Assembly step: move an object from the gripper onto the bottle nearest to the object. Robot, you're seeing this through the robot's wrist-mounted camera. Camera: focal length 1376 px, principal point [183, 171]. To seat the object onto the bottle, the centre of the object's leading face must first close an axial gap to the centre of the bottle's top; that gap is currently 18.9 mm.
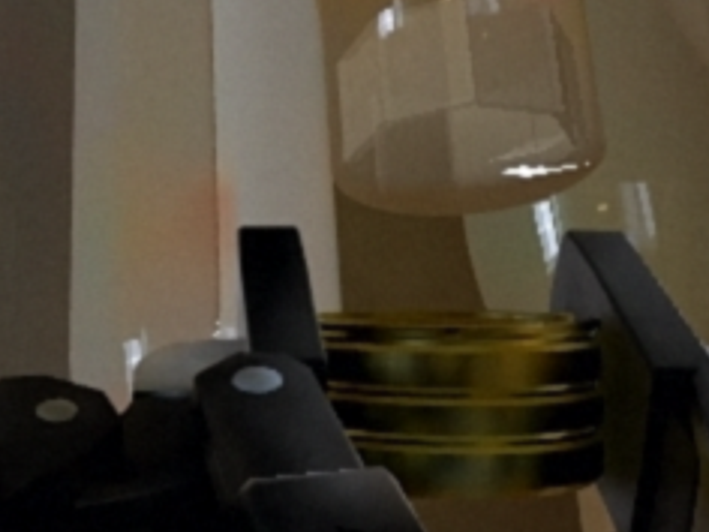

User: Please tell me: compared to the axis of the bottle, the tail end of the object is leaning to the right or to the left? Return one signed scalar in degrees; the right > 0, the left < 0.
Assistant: -5

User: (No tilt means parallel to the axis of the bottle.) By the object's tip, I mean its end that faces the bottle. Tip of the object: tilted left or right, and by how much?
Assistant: Right by 5°

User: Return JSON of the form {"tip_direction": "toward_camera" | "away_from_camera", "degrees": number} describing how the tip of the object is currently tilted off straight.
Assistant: {"tip_direction": "toward_camera", "degrees": 21}

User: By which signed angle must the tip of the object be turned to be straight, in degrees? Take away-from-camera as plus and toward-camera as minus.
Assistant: +21°
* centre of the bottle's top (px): [466, 164]
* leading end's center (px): [445, 316]
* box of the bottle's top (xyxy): [331, 101, 605, 216]
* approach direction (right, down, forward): [-0.02, -0.91, 0.42]
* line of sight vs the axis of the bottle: 66 deg
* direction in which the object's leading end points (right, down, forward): [0.00, -1.00, 0.05]
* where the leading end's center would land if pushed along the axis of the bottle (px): [429, 165]
